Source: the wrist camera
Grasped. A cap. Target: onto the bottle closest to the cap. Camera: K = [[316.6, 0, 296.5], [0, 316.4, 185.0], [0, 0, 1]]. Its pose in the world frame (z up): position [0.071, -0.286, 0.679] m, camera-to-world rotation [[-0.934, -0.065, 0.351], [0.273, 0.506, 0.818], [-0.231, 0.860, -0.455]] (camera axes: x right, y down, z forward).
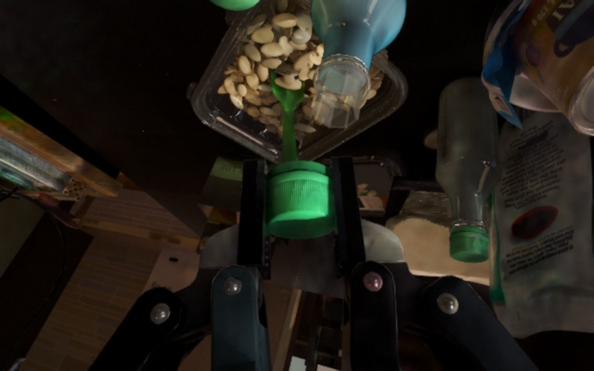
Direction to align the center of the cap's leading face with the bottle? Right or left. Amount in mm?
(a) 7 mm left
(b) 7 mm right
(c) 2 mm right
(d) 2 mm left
b
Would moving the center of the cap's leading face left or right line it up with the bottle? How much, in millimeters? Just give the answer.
right, 7 mm
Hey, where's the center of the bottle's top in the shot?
(334, 113)
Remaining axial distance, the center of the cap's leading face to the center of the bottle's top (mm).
37 mm
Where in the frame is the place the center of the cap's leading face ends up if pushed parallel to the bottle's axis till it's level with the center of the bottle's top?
(319, 104)
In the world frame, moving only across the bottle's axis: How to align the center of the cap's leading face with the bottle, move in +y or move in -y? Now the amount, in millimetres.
+y, 5 mm
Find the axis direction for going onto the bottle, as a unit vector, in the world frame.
[0.00, 0.00, -1.00]
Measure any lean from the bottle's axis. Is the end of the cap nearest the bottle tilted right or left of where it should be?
left
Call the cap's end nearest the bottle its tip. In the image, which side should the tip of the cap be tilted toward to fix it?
Right
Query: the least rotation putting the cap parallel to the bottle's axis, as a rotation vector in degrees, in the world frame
[3, 15, 0]
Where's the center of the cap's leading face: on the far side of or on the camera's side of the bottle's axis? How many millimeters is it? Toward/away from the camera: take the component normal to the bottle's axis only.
camera's side, 3 mm
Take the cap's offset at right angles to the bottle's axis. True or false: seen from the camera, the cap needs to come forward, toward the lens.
False
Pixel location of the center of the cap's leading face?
(299, 179)
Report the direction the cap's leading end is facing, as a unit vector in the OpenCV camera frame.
[-0.03, -0.87, 0.49]
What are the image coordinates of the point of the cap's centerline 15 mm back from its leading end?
(300, 216)
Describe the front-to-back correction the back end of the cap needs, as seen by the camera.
Leaning away from the camera
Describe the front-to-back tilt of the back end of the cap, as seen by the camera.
Leaning toward the camera
